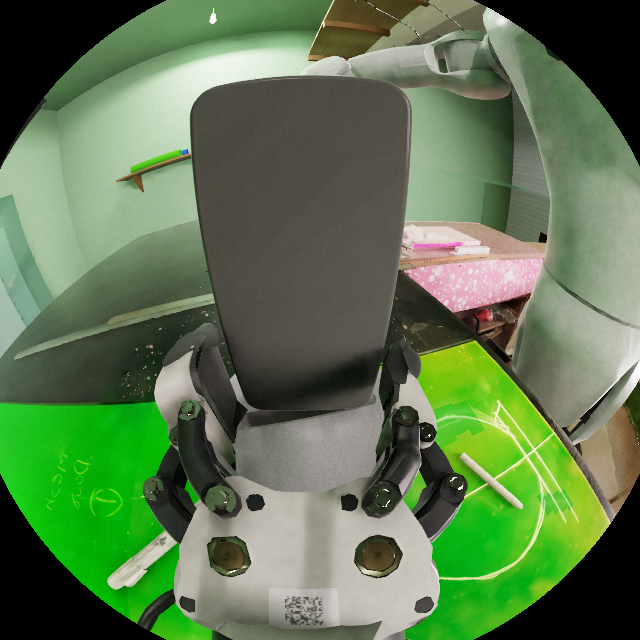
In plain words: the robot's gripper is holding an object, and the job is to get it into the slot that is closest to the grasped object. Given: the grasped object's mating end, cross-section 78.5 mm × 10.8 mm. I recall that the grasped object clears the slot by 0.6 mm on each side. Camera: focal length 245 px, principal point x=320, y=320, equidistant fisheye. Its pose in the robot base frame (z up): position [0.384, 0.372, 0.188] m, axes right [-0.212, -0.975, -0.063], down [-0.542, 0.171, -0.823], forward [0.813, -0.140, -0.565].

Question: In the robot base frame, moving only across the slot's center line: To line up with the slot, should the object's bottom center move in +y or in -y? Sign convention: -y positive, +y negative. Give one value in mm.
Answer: -4.6

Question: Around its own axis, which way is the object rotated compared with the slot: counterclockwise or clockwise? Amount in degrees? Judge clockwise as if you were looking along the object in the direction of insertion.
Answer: 10° clockwise

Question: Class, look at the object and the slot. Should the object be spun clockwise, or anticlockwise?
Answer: anticlockwise

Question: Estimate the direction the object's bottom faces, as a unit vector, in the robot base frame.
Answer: [0.02, 0.06, -1.00]

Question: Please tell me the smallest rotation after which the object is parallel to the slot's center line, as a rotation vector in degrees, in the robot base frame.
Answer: [-3, 1, 0]

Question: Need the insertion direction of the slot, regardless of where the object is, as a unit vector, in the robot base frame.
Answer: [0.00, 0.00, -1.00]

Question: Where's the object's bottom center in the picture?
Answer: x=308, y=405

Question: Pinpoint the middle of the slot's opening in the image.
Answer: x=302, y=410

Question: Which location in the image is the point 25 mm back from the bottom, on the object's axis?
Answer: x=307, y=379

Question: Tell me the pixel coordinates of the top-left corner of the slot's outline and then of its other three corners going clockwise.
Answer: x=243, y=413, x=358, y=391, x=363, y=404, x=244, y=428

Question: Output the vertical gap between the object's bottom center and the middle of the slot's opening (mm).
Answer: 6.0

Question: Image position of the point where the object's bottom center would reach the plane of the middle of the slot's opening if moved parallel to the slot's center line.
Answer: x=309, y=410

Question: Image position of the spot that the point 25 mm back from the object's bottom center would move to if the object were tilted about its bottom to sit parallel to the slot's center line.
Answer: x=304, y=379
